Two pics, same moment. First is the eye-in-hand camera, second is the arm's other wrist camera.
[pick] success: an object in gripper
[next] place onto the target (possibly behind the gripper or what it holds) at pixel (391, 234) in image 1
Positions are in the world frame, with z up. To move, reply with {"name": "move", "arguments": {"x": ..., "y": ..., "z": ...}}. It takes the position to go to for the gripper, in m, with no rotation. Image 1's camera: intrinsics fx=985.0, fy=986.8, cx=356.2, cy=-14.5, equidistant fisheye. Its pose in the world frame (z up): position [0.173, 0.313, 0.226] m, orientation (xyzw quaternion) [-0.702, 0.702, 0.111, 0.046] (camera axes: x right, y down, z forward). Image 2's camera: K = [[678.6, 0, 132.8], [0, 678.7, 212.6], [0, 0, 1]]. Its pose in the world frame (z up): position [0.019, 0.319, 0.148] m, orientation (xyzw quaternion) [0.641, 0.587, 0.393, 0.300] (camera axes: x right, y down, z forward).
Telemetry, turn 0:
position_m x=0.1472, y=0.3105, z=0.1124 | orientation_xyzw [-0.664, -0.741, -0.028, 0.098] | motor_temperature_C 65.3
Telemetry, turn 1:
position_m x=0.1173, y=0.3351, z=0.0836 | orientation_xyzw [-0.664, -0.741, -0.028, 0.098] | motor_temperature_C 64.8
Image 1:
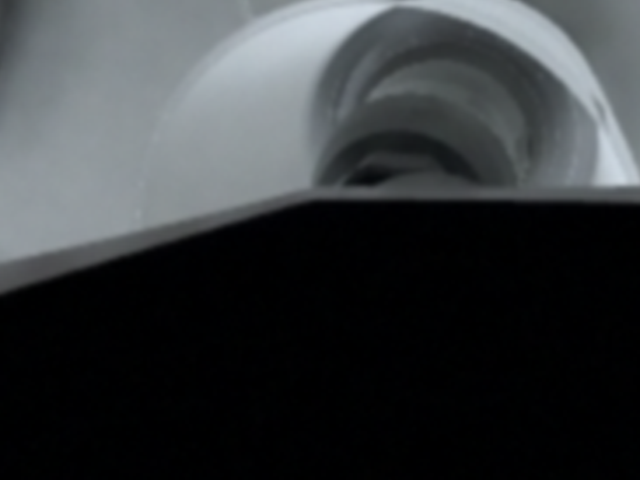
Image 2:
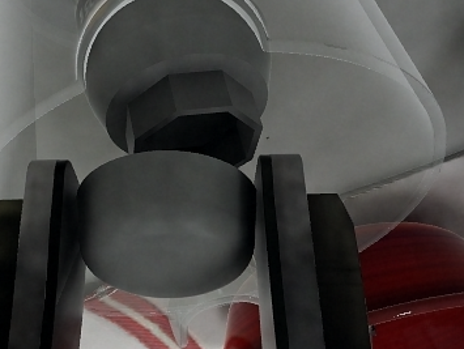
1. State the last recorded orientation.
[-0.664, -0.741, -0.028, 0.098]
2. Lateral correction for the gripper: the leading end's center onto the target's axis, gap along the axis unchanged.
{"name": "move", "arguments": {"x": 0.1185, "y": 0.3427, "z": 0.0836}}
